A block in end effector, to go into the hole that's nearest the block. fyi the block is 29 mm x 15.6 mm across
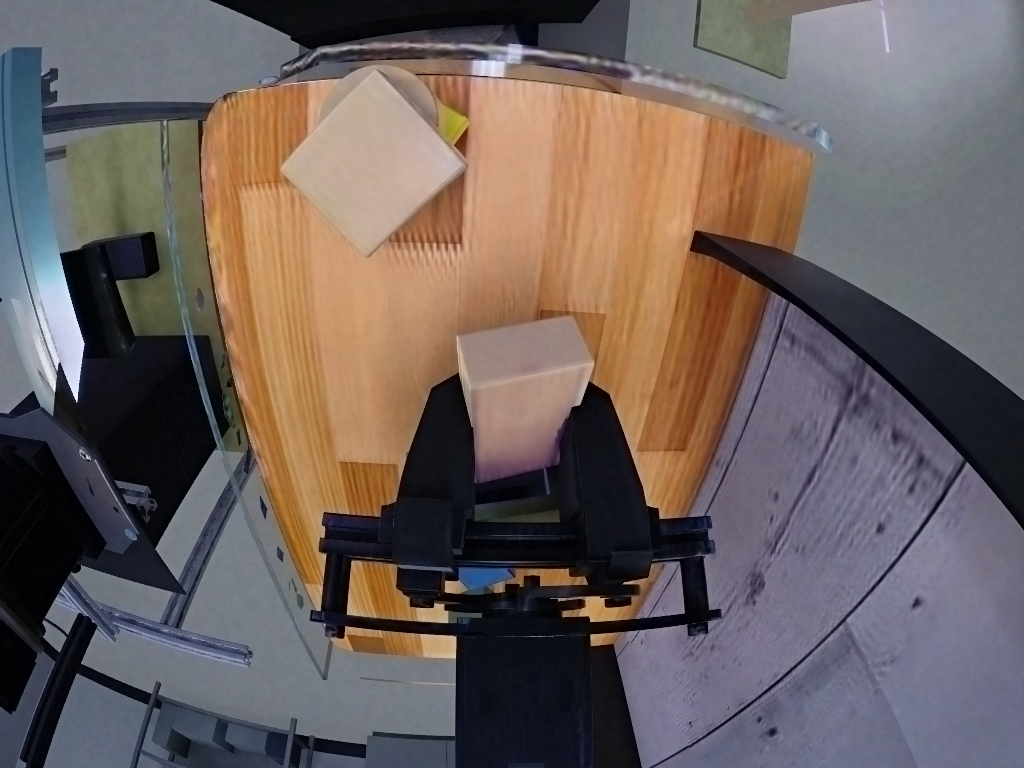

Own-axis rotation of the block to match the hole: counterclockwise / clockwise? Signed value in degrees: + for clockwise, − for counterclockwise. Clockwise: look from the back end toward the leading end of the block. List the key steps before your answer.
Across its leading end, its midline runs from [470, 464] to [552, 445]
Matched to the hole, that would run from [469, 459] to [553, 450]
So it's rolled about 8° counterclockwise
Answer: 8
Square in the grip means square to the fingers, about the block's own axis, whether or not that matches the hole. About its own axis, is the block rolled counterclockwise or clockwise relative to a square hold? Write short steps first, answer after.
Across its leading end, its midline runs from [470, 464] to [552, 445]
Square in the fingers, that would run from [469, 454] to [554, 455]
So it's rolled about 15° counterclockwise
Answer: Counterclockwise
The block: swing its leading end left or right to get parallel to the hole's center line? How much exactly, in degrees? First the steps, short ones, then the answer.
Leading end at [511, 455]
50 mm back along its center line: [521, 372]
If it were straight, that would be at [493, 374]
The difference has a component of 27.0 px right
At about 4.1 px/mm, that's 27.0 / 4.1 = 6.6 mm
Its back end leans asin(6.6 / 50) = 8° that way, so its leading end points left
Answer: Right, 8°
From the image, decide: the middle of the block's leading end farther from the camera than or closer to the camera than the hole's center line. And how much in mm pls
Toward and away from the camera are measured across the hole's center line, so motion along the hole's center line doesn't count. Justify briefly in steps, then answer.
Leading end at [511, 455], hole at [503, 477]
Gap along the axis ≈ 7.1 mm
Pushed straight in, it lands at [513, 462]
Its miss has a component of 11.9 px farther from the camera
Scale that way ≈ 2.62 px/mm
Offset = 11.9 / 2.62 = 4.5 mm
Answer: Farther, 4.5 mm
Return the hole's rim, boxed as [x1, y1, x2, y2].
[459, 449, 550, 506]
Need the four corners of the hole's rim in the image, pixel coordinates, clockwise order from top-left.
[459, 461], [542, 449], [550, 494], [462, 506]
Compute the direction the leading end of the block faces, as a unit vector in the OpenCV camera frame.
[-0.05, 0.54, 0.84]
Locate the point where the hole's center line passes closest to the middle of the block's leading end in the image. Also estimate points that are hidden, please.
[501, 470]
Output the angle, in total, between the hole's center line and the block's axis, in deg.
8°
